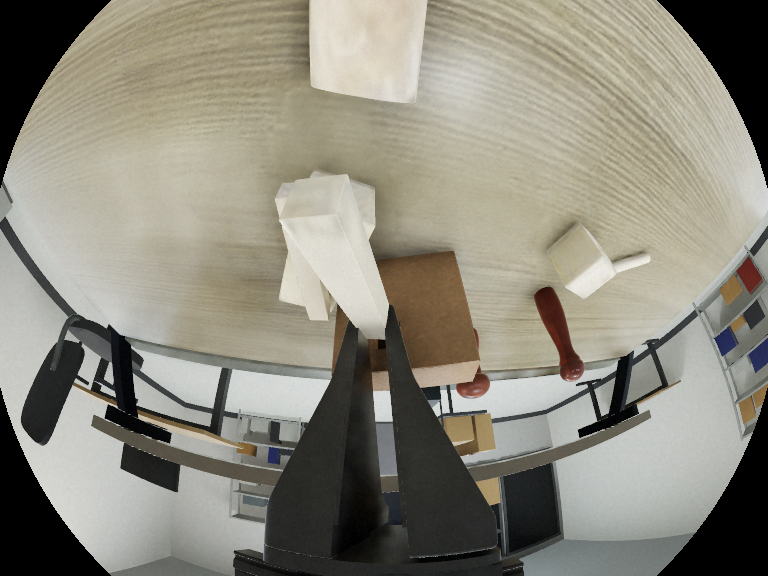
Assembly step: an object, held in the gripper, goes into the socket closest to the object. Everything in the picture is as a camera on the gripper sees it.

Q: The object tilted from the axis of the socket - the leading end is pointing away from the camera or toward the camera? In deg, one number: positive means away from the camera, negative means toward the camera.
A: 12
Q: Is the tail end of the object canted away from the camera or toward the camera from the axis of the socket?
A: Toward
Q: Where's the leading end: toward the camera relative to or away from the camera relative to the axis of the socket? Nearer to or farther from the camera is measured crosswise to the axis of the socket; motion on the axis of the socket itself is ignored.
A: Toward
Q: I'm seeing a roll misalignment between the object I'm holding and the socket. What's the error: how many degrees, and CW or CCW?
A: 8° CW
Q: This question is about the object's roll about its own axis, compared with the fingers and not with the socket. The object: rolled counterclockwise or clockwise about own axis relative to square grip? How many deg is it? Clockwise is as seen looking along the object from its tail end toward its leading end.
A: Clockwise, 8°
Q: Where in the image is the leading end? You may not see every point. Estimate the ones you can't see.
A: (378, 327)
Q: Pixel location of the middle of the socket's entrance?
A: (385, 335)
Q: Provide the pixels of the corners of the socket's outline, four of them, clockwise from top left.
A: (371, 324), (400, 321), (401, 346), (370, 349)
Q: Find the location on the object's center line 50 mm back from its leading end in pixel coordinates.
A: (342, 255)
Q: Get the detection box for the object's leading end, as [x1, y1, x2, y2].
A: [363, 314, 392, 340]
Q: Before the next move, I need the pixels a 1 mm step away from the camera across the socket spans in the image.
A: 1.9
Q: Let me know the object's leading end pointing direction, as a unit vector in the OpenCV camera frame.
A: [0.14, 0.44, 0.89]
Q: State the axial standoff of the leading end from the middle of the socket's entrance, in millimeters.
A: 20.0 mm
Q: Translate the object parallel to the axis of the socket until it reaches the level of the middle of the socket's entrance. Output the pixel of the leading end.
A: (386, 349)
